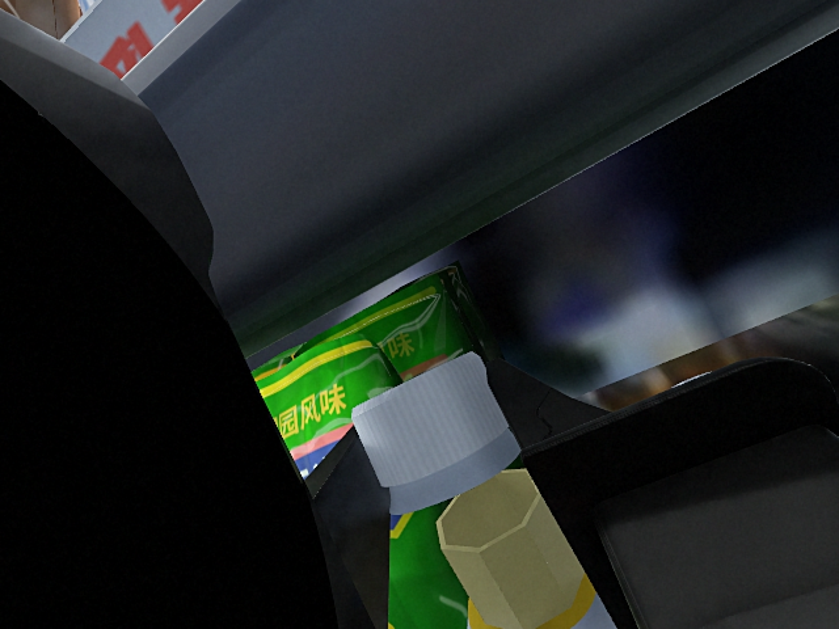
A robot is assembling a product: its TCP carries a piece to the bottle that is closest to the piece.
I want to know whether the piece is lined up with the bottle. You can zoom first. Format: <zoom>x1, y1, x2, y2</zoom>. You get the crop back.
<zoom>330, 300, 640, 610</zoom>
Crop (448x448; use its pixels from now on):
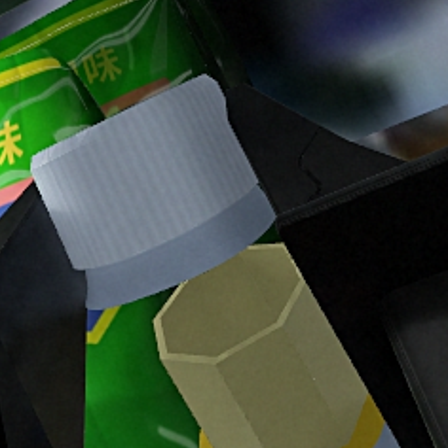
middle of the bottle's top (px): (227, 297)
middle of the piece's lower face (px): (183, 251)
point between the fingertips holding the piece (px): (143, 156)
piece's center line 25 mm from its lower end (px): (122, 121)
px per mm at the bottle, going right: 5.7
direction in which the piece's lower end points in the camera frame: [0.43, 0.89, -0.14]
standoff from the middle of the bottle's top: 11 mm
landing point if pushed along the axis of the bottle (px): (214, 304)
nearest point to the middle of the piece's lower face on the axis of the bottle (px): (197, 244)
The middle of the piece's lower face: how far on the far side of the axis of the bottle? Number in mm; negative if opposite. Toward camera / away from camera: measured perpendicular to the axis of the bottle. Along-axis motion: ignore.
0
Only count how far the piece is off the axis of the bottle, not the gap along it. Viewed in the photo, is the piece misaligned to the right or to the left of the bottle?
Left
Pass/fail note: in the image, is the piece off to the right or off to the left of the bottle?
Off to the left
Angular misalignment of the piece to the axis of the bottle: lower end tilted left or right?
left
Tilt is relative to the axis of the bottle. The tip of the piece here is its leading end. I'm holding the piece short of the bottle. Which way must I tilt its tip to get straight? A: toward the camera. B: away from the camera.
B
